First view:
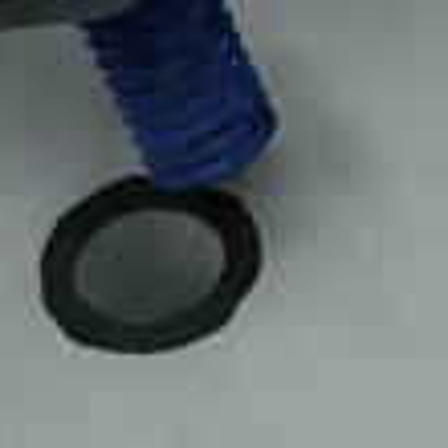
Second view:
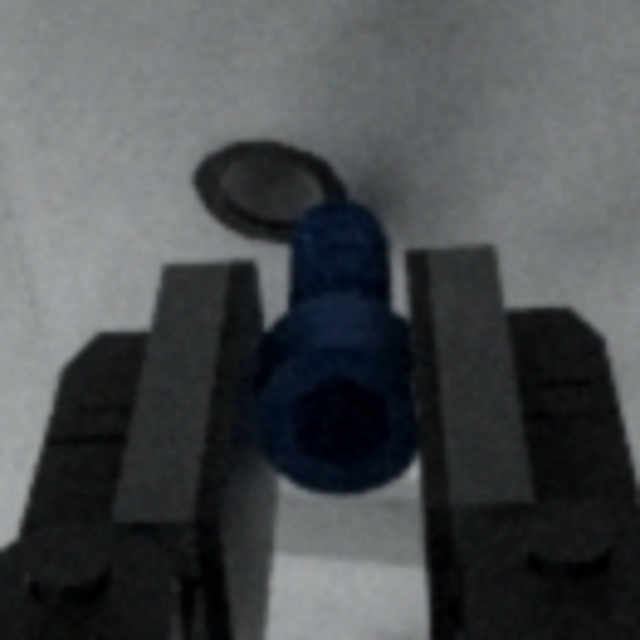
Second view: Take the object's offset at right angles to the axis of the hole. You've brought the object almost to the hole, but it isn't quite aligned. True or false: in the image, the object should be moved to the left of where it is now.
True
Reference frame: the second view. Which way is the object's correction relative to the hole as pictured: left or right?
Left
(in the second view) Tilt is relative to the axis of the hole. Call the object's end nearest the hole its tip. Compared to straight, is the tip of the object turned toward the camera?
No
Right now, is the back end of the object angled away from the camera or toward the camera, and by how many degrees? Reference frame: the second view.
Toward the camera, 23 degrees
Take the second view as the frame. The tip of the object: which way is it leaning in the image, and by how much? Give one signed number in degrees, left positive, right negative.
4°
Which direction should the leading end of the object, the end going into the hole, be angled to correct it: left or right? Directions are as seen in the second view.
right
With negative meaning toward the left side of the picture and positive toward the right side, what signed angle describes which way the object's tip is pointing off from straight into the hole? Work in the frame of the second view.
-4°
